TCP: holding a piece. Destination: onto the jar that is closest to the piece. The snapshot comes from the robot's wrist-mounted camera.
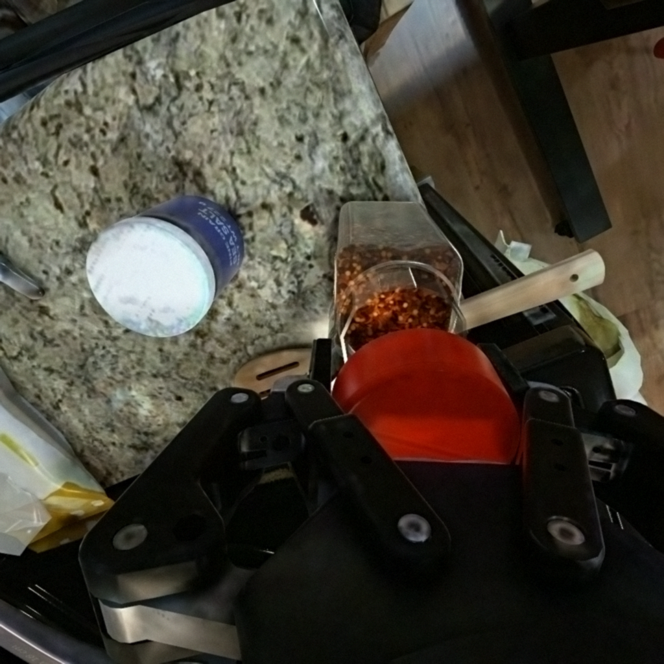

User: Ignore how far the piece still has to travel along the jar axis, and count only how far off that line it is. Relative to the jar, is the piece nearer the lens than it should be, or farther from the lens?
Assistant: Farther
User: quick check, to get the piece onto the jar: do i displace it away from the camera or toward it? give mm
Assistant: toward the camera, 6.1 mm
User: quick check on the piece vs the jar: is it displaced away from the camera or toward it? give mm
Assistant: away from the camera, 6.1 mm
